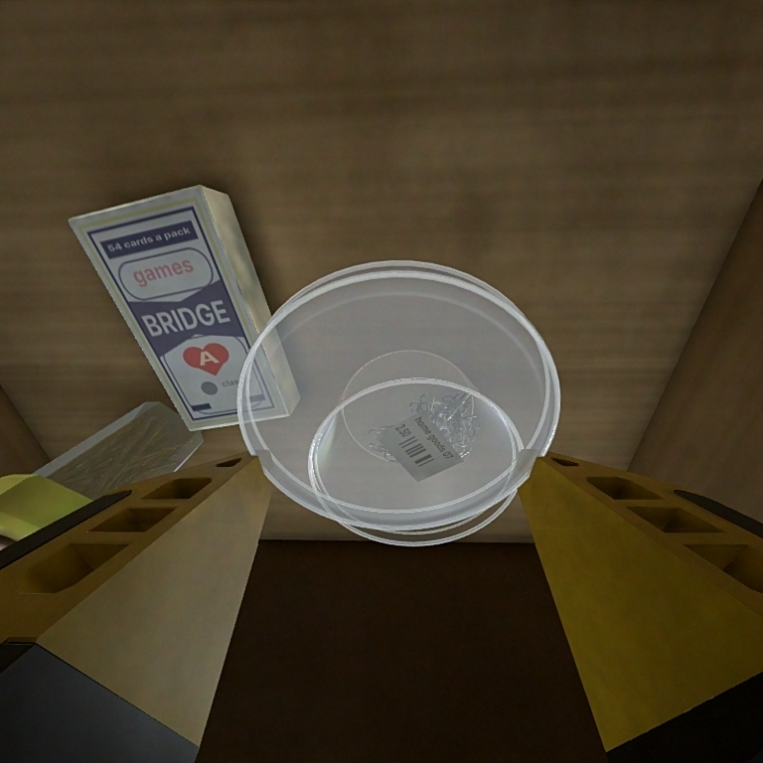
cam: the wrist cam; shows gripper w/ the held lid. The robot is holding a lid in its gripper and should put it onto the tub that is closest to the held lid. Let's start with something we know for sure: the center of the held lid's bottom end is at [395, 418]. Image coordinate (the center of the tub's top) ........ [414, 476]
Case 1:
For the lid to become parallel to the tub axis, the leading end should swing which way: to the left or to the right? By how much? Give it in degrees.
0°
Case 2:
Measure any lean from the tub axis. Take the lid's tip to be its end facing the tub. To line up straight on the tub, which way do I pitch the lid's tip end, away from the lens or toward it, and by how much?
Away from the lens, 5°
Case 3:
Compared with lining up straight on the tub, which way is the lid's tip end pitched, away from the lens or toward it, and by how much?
Toward the lens, 5°
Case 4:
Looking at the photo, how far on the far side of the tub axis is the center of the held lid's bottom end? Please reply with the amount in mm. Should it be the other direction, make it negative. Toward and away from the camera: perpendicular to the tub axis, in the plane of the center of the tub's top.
-34
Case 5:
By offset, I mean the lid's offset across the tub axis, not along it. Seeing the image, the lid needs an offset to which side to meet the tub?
The right
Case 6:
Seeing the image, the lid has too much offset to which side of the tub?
The left
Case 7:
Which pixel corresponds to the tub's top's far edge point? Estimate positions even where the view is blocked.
[418, 547]
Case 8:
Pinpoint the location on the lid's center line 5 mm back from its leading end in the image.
[395, 428]
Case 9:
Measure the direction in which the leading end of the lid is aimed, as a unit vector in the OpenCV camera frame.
[0.03, -0.50, 0.87]
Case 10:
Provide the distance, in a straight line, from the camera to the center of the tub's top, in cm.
11.8 cm
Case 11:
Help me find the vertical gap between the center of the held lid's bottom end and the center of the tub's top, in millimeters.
9 mm
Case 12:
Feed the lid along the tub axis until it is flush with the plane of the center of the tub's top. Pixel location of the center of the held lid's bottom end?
[394, 404]
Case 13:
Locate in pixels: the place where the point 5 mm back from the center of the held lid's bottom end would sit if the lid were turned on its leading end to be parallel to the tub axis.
[395, 427]
